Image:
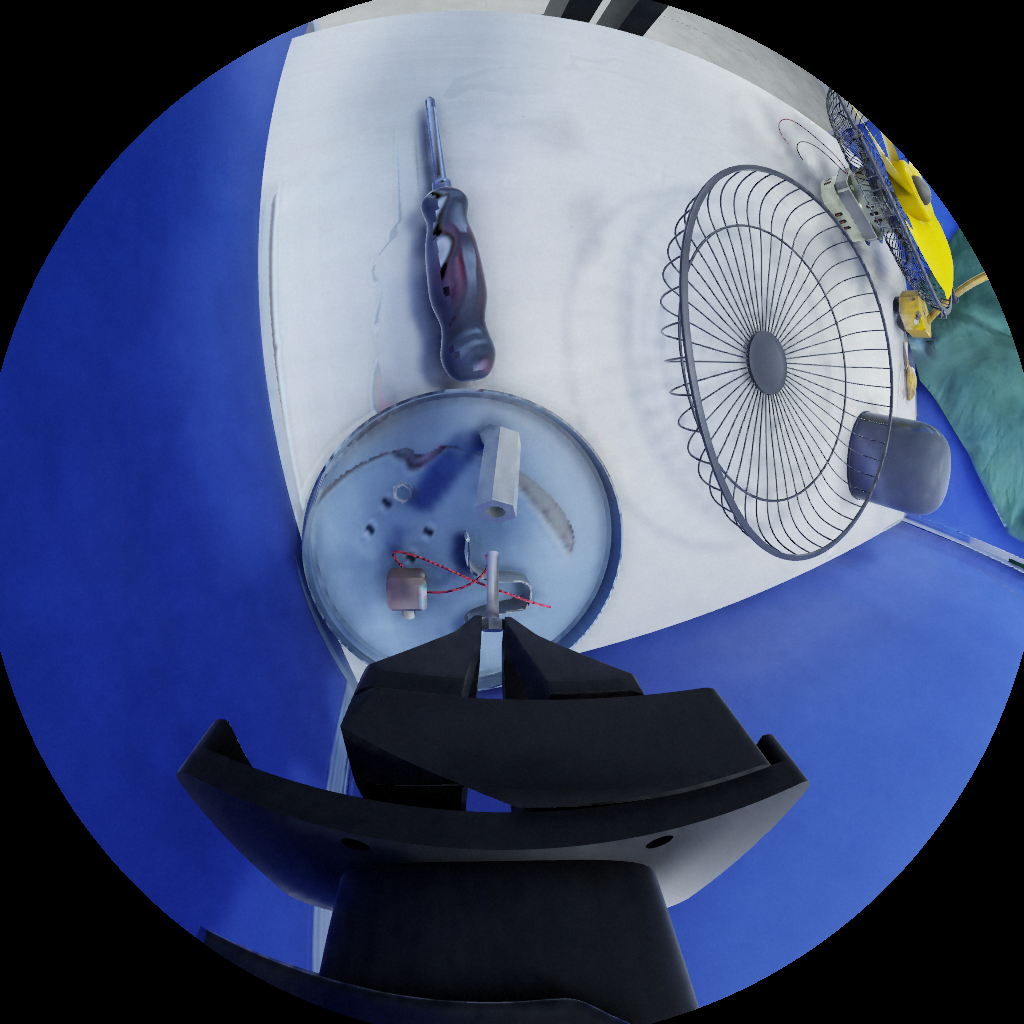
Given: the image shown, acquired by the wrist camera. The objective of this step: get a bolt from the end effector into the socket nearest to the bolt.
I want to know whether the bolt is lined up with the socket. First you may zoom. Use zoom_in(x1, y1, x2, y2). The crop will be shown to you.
zoom_in(390, 470, 560, 640)
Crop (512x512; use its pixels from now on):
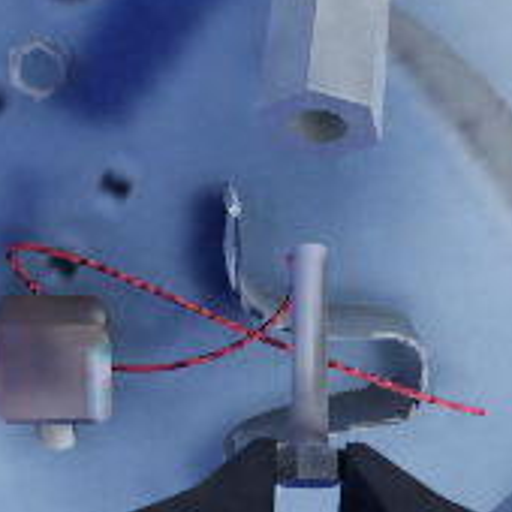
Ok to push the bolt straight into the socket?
Not yet. Swing the bolt's rear end 5° left and 7° to the near side, pivoting on its leading end. Then slide it straight in.
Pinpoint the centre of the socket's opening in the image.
(319, 126)
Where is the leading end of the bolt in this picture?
(309, 249)
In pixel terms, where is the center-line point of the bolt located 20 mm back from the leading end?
(309, 397)
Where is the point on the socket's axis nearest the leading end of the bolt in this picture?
(306, 248)
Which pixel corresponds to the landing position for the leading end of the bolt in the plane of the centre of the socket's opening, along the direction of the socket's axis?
(321, 127)
